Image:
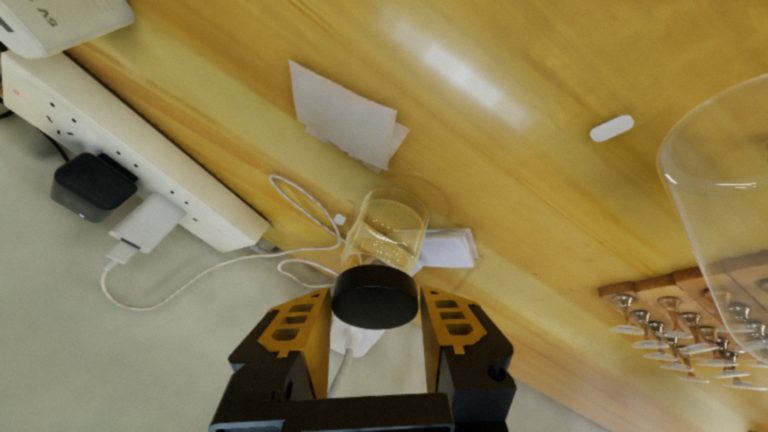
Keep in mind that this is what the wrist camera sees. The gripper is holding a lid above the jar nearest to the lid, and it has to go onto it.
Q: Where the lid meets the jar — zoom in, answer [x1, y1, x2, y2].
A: [310, 200, 450, 340]
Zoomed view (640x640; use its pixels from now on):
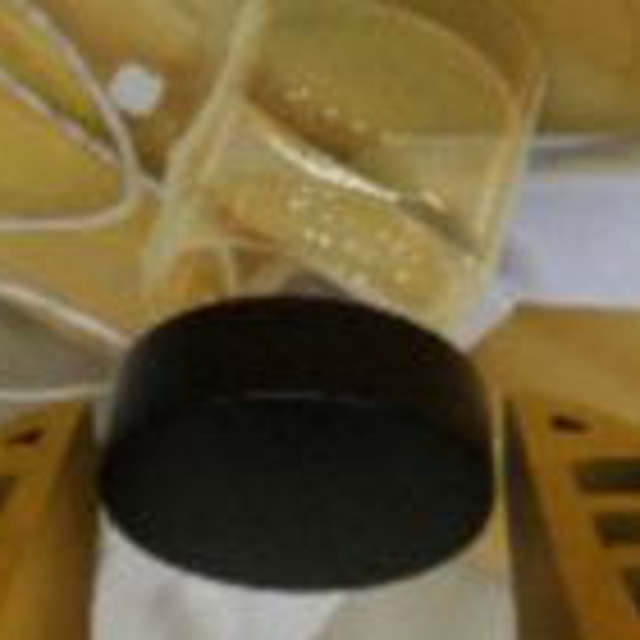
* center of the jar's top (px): (289, 331)
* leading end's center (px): (301, 405)
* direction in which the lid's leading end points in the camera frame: [0.02, -0.70, 0.72]
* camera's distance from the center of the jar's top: 18.3 cm
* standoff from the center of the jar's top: 11.6 mm
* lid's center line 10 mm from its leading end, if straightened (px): (276, 477)
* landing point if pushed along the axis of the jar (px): (327, 328)
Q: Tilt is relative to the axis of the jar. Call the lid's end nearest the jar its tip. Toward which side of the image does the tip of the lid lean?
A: Left
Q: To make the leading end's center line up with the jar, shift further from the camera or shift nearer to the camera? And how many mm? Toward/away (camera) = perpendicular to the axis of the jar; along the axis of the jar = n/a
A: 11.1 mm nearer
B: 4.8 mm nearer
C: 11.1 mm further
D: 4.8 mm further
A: D
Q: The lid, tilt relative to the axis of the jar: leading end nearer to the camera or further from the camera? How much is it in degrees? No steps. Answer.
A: further, 9 degrees
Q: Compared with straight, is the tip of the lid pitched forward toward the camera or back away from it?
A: The tip is pitched back away from the camera.
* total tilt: 17 degrees
